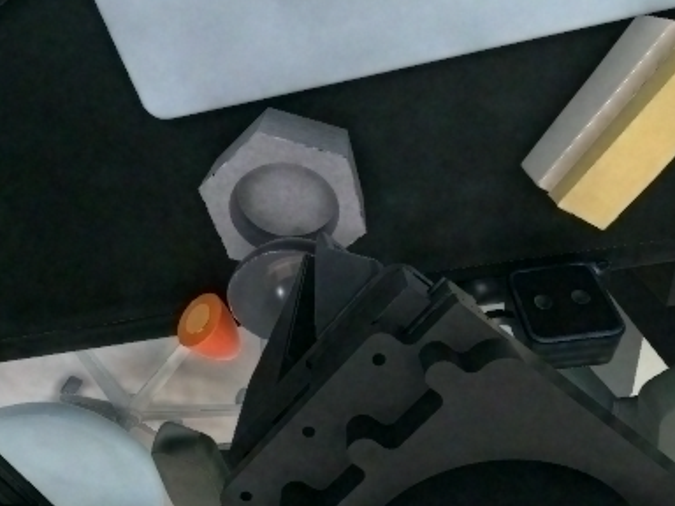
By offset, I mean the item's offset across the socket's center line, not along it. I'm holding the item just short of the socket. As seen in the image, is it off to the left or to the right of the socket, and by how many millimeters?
To the right, 10 mm
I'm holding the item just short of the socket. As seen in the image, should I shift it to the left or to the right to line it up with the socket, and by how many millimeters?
To the left, 10 mm
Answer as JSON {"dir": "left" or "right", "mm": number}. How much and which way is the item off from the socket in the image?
{"dir": "right", "mm": 10}
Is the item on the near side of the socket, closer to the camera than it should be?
No
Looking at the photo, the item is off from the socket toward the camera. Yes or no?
No
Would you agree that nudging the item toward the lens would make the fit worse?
No
